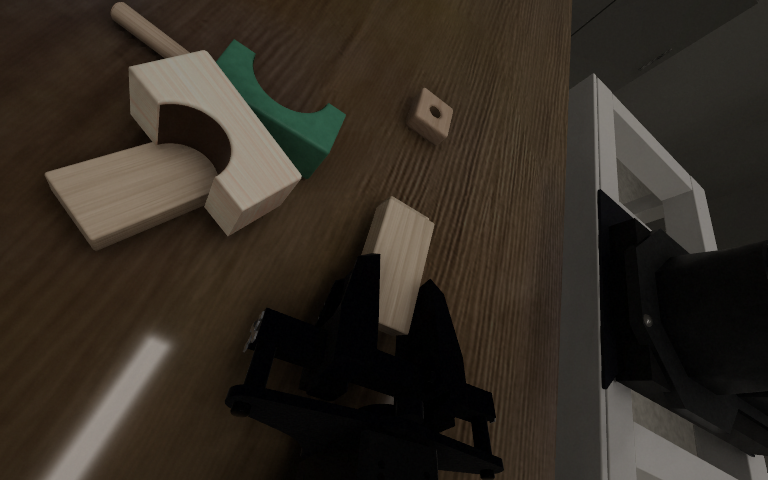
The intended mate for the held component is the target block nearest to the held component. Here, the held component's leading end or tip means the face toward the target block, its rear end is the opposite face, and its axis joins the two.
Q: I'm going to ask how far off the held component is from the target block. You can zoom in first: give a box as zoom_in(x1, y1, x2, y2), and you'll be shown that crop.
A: zoom_in(230, 120, 490, 380)
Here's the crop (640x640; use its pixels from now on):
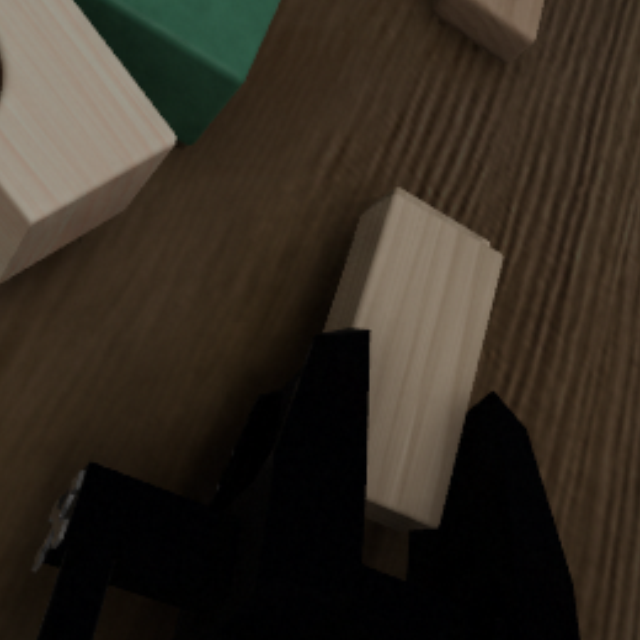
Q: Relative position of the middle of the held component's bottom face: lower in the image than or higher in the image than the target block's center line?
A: Lower
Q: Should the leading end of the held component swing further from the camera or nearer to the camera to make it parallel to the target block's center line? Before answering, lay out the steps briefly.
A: Leading end at (379, 366)
10 mm back along its center line: (406, 356)
If it were straight, that would be at (406, 353)
The difference has a component of 2.2 px nearer to the camera
At about 4.22 px/mm, that's 2.2 / 4.22 = 0.5 mm
Its rear end leans asin(0.5 / 10) = 3° that way, so its leading end points further from the camera
Answer: Nearer
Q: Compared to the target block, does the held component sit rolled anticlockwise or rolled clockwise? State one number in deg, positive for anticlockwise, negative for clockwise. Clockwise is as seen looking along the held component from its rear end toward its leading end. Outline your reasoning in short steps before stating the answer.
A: Across its leading end, its midline runs from (338, 507) to (414, 243)
Matched to the target block, that would run from (335, 506) to (416, 244)
So it's rolled about 1° anticlockwise
Answer: 1
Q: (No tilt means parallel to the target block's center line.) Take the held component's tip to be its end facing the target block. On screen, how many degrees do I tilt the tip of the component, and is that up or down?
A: 3°, down
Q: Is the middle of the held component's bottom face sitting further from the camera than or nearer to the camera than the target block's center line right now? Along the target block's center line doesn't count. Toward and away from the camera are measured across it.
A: Nearer
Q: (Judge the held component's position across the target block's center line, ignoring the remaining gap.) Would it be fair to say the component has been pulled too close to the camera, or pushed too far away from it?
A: pulled
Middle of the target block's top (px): (420, 319)
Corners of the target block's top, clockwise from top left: (397, 181), (494, 240), (444, 470), (329, 415)
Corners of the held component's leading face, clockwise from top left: (360, 213), (466, 272), (399, 532), (272, 481)
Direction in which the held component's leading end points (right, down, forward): [-0.51, 0.25, 0.82]
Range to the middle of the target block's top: 19.3 cm
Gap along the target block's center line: 4.6 mm
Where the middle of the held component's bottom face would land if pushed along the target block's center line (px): (367, 372)
